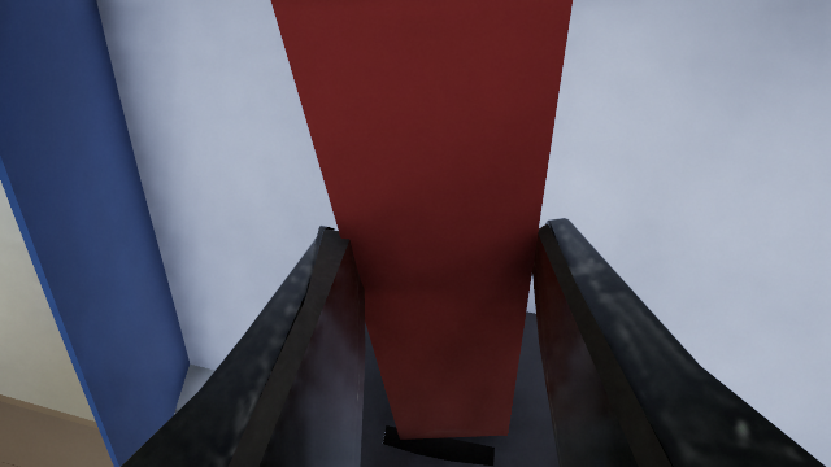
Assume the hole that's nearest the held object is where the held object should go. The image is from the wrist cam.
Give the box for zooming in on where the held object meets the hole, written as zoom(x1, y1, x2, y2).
zoom(280, 27, 720, 467)
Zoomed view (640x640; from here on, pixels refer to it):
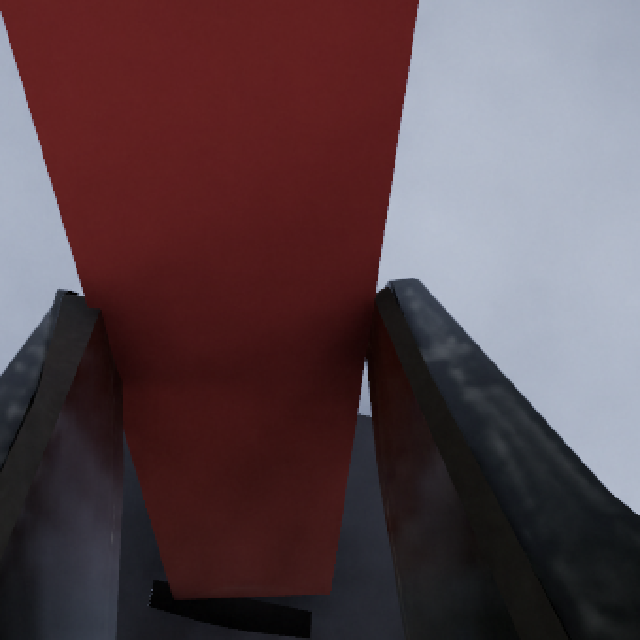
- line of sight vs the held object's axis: 19°

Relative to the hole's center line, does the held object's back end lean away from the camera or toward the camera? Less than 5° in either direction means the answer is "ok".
toward

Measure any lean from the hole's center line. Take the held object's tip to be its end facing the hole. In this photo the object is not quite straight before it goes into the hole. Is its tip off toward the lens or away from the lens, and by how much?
Away from the lens, 17°
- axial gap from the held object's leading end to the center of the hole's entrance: 9 mm
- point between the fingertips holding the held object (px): (230, 281)
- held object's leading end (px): (251, 586)
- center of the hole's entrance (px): (230, 611)
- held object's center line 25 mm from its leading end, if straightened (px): (278, 497)
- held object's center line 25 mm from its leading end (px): (246, 531)

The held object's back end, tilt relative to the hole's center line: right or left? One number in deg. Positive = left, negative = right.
+8
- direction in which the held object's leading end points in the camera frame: [0.08, 0.59, 0.80]
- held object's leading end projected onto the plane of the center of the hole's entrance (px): (243, 612)

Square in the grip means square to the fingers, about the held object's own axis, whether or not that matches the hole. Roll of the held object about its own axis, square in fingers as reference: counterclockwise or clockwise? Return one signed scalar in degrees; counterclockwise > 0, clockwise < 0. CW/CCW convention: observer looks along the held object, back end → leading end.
0

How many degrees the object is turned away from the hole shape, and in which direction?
9° counterclockwise

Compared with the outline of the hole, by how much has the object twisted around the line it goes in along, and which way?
Anticlockwise, 9°.
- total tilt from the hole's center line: 18°
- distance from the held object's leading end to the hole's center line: 2 mm
